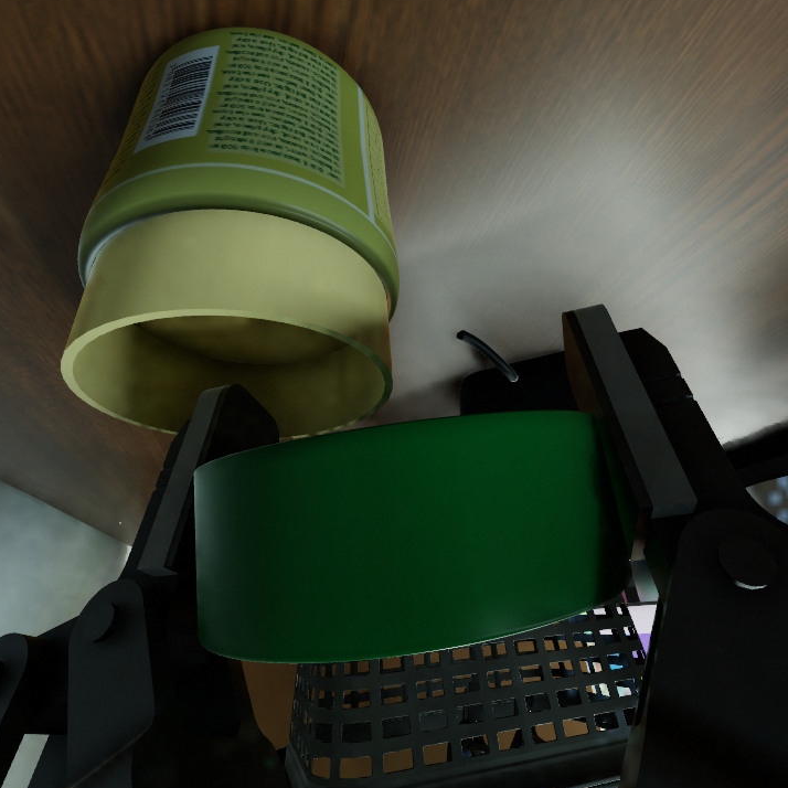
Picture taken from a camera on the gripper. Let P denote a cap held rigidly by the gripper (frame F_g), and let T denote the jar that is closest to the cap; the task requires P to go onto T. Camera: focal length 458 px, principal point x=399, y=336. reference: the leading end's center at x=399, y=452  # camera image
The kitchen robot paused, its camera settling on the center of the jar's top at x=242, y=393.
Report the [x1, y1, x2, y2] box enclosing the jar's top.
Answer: [60, 307, 393, 441]
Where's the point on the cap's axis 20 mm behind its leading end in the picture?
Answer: x=414, y=573
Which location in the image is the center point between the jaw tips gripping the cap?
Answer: x=399, y=374
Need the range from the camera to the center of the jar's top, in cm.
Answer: 9.9 cm
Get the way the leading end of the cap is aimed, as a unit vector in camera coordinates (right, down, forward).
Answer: [-0.13, -0.93, 0.33]
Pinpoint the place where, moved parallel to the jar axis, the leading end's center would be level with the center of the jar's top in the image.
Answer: x=393, y=375
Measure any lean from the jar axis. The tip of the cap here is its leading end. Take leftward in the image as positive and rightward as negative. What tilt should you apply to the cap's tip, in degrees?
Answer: -5°
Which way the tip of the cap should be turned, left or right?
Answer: It should be turned to the right.
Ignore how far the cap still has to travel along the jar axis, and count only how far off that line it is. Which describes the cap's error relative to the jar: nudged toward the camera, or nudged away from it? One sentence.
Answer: It's nudged toward the camera.
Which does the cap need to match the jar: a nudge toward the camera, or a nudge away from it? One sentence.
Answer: It needs a nudge away from the camera.
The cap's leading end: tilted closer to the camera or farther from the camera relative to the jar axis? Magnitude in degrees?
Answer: Closer, 10 degrees
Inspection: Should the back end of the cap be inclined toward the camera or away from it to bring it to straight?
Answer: The back end should be inclined 10° toward the camera.
